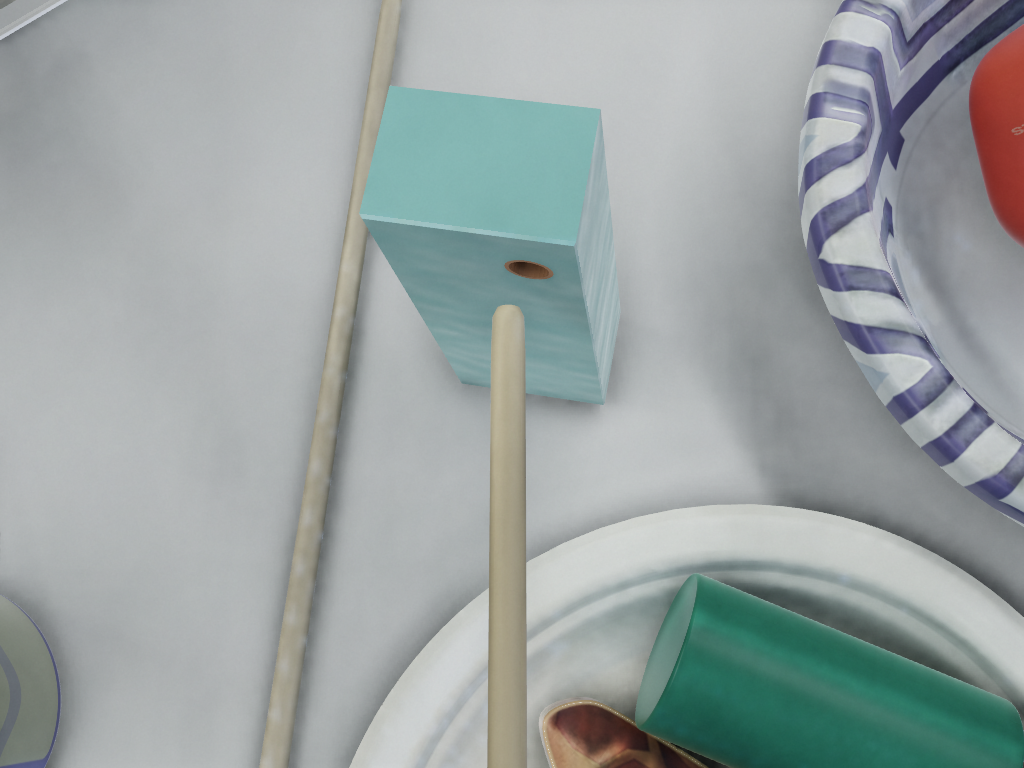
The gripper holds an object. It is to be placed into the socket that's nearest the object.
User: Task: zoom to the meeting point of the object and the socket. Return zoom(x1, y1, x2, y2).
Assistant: zoom(360, 190, 650, 480)
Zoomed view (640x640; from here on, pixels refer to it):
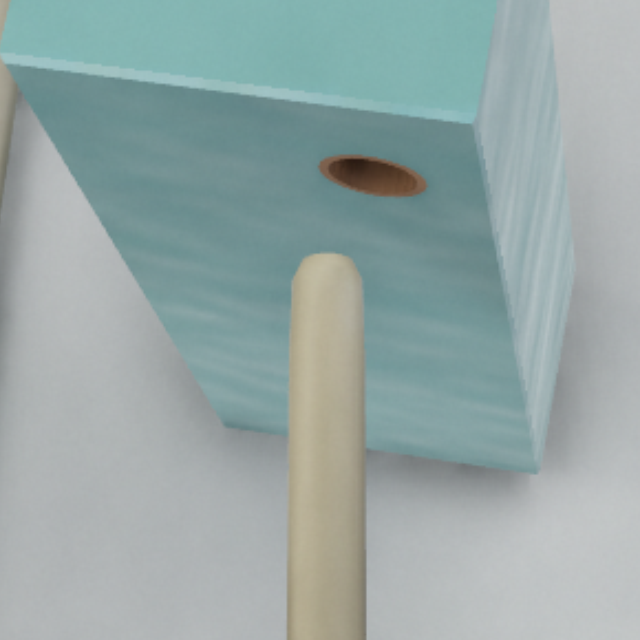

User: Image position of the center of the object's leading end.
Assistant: x=327, y=263

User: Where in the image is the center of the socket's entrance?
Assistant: x=372, y=176

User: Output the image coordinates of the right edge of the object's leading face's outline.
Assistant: x=362, y=264

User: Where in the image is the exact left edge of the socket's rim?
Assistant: x=327, y=167

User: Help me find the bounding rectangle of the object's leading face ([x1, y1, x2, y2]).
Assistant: [292, 249, 362, 276]

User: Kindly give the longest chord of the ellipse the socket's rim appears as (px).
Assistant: 92 px

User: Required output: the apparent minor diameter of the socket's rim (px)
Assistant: 31 px

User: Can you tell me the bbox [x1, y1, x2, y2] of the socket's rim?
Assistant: [327, 158, 417, 193]

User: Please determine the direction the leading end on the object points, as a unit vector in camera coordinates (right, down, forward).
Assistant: [0.00, -0.95, 0.32]

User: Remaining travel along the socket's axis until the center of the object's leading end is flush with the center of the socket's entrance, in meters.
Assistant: 0.0073 m

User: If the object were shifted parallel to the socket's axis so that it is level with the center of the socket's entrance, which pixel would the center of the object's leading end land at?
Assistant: x=348, y=156

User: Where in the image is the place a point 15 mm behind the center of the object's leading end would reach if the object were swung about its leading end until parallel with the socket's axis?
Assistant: x=282, y=489

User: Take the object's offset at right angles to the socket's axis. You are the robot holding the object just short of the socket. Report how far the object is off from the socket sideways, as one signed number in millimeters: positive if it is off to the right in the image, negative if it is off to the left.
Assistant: -1.8 mm

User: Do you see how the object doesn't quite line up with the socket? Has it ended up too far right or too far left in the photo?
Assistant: It's ended up too far left.

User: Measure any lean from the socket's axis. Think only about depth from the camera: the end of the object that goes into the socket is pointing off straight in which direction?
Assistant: Away from the camera

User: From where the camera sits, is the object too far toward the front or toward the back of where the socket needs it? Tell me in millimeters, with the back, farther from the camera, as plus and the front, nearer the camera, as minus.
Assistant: -2.7 mm

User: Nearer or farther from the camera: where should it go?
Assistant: farther

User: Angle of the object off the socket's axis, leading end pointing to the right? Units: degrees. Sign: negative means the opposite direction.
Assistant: -10

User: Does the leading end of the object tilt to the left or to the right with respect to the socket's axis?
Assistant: Left

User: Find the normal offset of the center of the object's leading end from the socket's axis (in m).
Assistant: 0.0033 m
